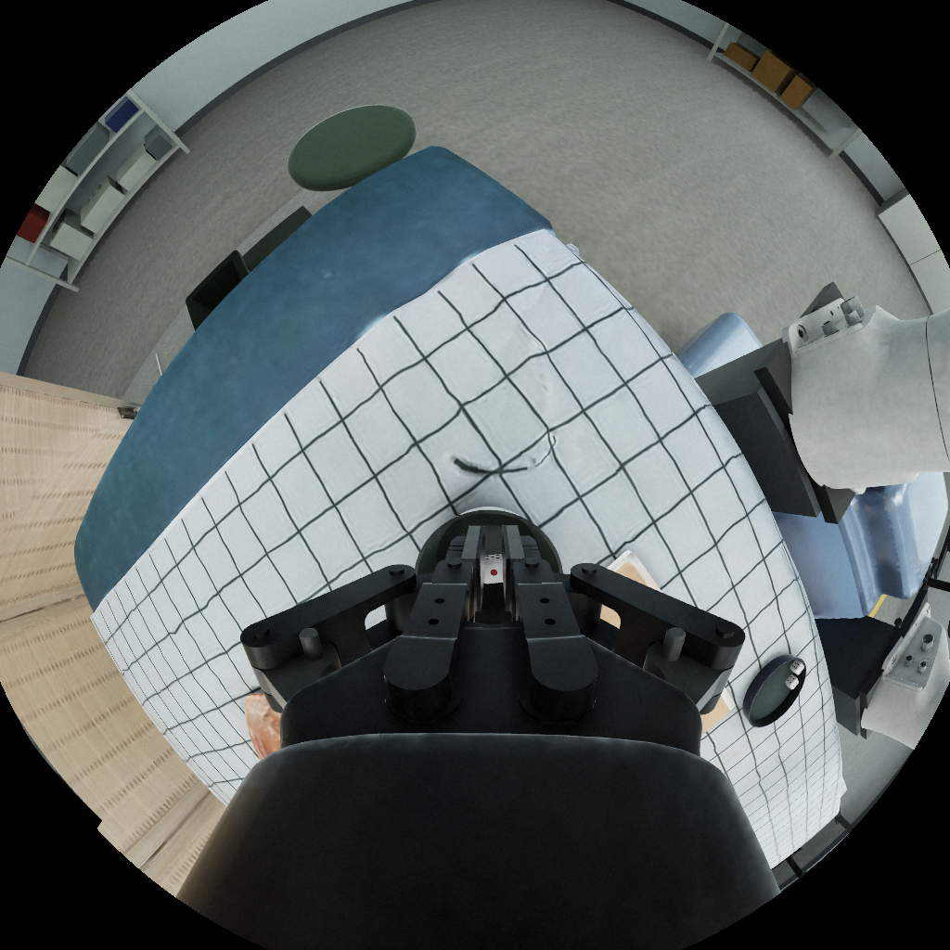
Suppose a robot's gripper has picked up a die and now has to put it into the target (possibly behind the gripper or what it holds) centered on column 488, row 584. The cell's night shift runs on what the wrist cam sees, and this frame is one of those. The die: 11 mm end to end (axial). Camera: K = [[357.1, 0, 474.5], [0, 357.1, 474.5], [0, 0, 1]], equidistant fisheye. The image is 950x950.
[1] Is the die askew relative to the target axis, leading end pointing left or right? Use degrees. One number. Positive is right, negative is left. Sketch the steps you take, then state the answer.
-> Leading end at [494, 564]
10 mm back along its center line: [493, 571]
If it were straight, that would be at [494, 570]
The difference has a component of 0.5 px left
At about 2.25 px/mm, that's 0.5 / 2.25 = 0.2 mm
Its tail end leans asin(0.2 / 10) = 1° that way, so its leading end points right
=> 1

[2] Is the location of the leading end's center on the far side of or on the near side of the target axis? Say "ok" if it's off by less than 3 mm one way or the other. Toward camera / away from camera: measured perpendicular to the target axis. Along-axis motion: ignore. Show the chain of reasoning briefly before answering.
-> Leading end at [494, 564], target at [488, 584]
Gap along the axis ≈ 6.4 mm
Pushed straight in, it lands at [493, 561]
Its miss has a component of 23.0 px to the near side
Scale that way ≈ 1.93 px/mm
Offset = 23.0 / 1.93 = 11.9 mm
=> Near side

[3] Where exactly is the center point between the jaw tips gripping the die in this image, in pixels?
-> [493, 552]

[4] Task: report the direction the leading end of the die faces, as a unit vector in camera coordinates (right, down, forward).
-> [0.06, -0.05, 1.00]

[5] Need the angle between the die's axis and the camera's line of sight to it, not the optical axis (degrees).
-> 18
